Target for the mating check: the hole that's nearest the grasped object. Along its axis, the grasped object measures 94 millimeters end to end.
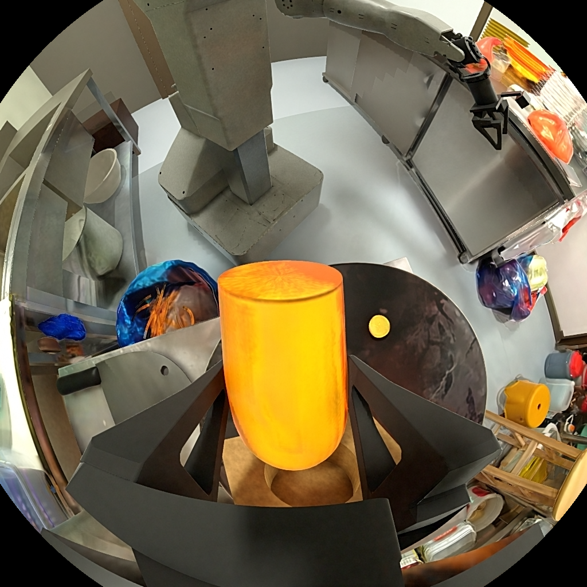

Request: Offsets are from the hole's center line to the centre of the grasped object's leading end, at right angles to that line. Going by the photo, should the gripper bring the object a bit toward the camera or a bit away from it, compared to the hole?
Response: A bit toward the camera, 7.2 mm.
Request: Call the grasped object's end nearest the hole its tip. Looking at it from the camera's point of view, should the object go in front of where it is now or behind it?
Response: front
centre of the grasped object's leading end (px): (291, 436)
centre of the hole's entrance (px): (312, 471)
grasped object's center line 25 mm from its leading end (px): (288, 409)
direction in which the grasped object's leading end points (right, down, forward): [0.04, 0.93, 0.37]
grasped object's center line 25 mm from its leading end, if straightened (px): (288, 409)
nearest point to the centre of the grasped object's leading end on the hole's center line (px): (312, 446)
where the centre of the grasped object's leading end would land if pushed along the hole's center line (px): (293, 463)
